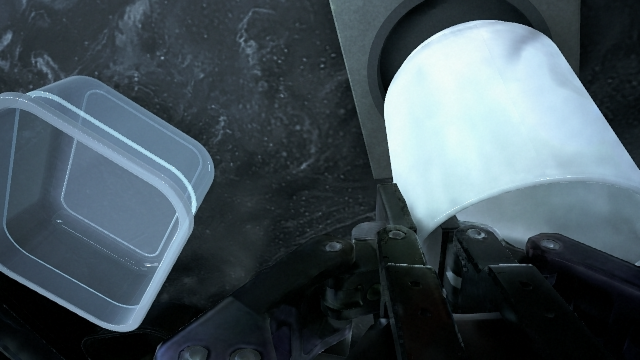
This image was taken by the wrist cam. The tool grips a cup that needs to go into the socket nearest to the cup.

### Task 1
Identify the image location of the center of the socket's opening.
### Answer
x=455, y=74

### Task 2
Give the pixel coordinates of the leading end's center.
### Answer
x=465, y=85

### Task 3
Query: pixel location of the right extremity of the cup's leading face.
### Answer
x=543, y=70

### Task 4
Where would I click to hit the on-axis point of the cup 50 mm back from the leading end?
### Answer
x=495, y=166

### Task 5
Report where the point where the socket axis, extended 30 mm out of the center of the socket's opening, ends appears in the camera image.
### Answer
x=455, y=99

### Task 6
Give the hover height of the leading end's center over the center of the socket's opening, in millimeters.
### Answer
16 mm

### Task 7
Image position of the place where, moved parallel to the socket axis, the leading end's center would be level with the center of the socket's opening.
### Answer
x=465, y=73

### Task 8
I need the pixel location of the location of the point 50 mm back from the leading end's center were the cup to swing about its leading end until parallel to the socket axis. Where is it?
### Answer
x=468, y=138

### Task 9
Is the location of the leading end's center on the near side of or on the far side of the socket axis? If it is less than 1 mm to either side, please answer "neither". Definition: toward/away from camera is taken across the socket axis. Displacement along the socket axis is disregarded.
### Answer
neither

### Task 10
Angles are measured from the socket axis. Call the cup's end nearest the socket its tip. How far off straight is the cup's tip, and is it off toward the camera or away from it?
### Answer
17.2°, toward the camera

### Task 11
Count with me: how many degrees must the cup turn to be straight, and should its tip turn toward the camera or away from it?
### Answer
17.2 degrees, away from the camera.
